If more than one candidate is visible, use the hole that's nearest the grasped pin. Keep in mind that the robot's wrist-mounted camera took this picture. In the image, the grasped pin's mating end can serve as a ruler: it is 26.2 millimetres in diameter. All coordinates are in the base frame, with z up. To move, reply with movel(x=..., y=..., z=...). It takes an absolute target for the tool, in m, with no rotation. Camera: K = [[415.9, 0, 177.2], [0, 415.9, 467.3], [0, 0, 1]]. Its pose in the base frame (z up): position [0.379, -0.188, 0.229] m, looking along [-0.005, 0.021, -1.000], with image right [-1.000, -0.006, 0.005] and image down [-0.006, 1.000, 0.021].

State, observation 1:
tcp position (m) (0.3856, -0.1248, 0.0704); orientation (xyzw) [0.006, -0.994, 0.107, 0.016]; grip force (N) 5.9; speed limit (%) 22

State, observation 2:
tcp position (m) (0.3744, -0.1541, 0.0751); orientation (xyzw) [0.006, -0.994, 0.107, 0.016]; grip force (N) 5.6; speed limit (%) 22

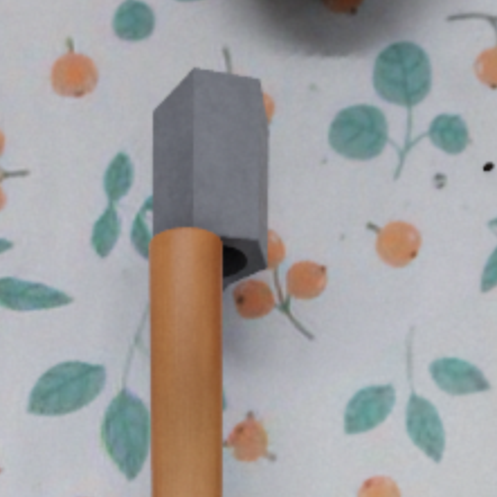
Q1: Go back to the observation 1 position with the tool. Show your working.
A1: Now at (0.3744, -0.1541, 0.0751)
Move by (0.0112, 0.0293, -0.0047)
x: 0.3744 + 0.0112 = 0.3856
y: -0.1541 + 0.0293 = -0.1248
z: 0.0751 - 0.0047 = 0.0704
Final answer: movel(x=0.3856, y=-0.1248, z=0.0704)
